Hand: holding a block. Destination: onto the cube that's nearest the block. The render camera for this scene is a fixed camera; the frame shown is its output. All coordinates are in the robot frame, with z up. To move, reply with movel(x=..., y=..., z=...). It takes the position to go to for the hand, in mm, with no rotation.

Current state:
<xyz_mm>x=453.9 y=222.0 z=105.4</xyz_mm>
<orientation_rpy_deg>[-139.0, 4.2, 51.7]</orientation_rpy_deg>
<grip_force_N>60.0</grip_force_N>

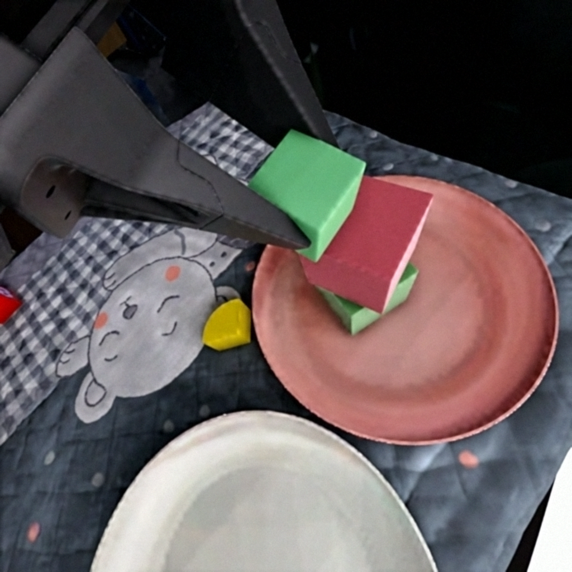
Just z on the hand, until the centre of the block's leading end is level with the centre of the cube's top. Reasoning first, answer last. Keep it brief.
Now at x=453.9 y=222.0 z=105.4
Move by x=0.0 y=0.0 z=-20.8
x: 453.9 + 0.0 = 453.9
y: 222.0 + 0.0 = 222.0
z: 105.4 - 20.8 = 84.6
Answer: movel(x=453.9, y=222.0, z=84.6)
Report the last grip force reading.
60.0 N
